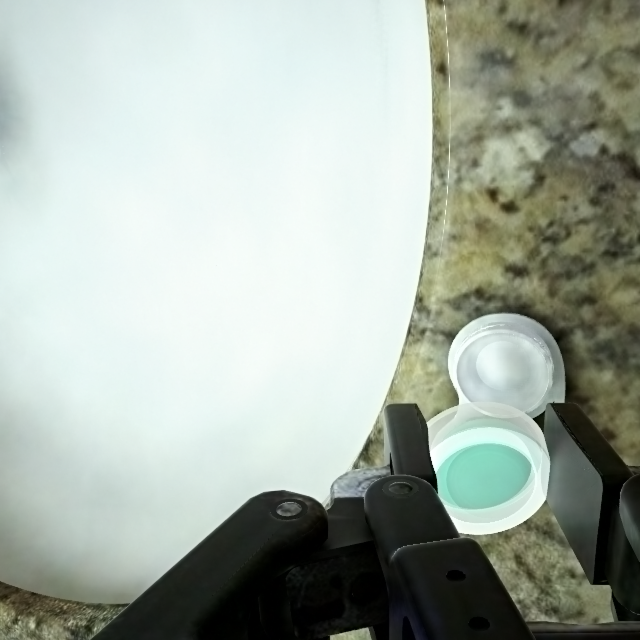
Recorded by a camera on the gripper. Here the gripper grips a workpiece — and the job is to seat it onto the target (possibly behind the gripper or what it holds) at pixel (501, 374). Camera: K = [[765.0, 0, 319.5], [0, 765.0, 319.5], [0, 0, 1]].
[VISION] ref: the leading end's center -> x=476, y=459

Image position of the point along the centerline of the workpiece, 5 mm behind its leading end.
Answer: x=480, y=473
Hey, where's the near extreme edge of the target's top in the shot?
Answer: x=511, y=329
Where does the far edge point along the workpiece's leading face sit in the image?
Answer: x=464, y=512
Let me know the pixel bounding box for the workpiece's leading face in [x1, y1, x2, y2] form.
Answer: [407, 401, 547, 512]
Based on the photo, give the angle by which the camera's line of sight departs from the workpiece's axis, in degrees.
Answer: 38.8
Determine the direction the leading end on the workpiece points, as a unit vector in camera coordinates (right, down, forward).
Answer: [0.01, -0.46, 0.89]
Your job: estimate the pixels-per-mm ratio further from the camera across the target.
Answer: 3.3
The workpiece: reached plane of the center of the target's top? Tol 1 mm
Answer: no
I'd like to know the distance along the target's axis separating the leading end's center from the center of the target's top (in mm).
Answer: 42.3
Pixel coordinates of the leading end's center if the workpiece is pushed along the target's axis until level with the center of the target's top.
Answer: x=493, y=382
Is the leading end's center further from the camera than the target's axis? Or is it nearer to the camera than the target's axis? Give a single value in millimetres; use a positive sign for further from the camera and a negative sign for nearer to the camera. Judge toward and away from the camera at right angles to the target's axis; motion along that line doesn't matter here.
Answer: +2.7
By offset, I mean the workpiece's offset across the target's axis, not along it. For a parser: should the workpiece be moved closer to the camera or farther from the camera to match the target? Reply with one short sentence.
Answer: It should be moved closer to the camera.
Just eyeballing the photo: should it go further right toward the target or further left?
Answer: It should go further right.
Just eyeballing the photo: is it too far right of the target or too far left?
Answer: It's too far left.
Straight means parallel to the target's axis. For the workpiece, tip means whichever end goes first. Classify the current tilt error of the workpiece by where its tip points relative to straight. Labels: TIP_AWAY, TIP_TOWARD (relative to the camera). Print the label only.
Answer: TIP_TOWARD
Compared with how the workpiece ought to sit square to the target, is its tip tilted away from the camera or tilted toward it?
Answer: Toward it
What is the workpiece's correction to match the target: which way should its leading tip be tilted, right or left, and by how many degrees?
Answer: Right, 16.9 degrees
